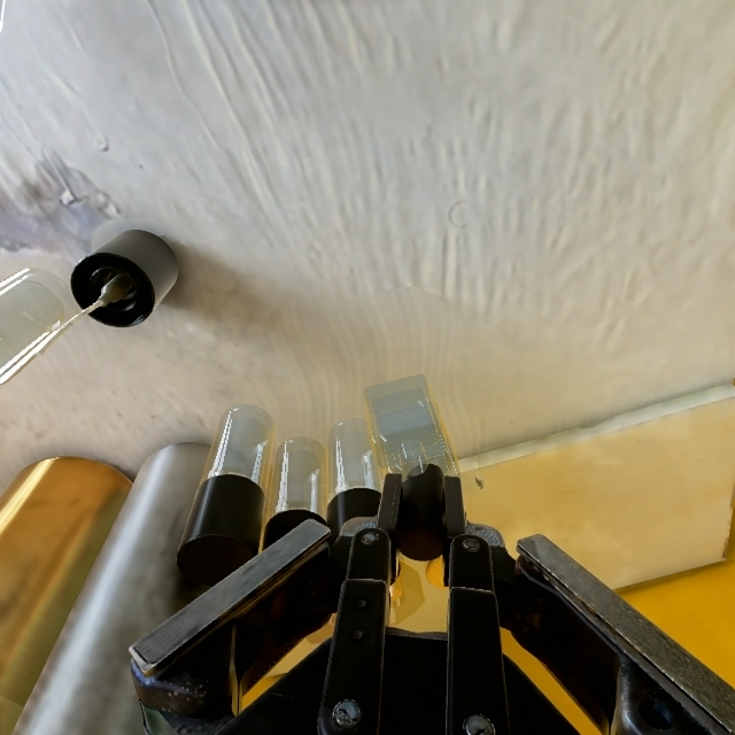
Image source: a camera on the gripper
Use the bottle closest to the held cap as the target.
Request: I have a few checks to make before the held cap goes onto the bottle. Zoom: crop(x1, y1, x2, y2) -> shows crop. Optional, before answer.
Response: crop(370, 410, 520, 560)
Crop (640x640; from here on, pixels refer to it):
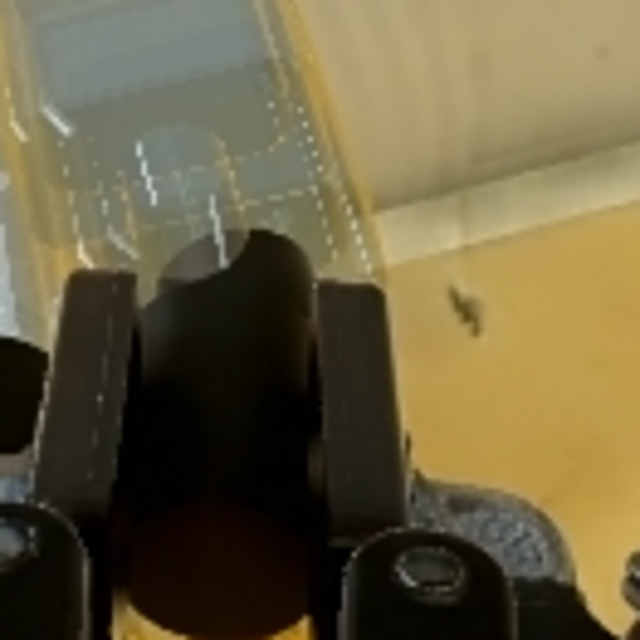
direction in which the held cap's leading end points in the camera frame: [0.12, -0.51, 0.85]
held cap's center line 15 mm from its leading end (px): [219, 467]
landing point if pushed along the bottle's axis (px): [194, 236]
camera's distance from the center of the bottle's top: 22.4 cm

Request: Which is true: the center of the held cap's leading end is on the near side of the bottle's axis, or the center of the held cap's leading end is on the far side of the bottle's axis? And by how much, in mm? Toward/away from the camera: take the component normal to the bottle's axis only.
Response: 0.1 mm to the far side
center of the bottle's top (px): [190, 236]
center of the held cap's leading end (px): [222, 351]

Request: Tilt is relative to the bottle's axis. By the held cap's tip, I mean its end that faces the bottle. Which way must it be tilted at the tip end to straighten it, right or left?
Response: left
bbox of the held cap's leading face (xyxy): [127, 280, 318, 418]
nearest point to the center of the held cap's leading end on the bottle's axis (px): [219, 350]
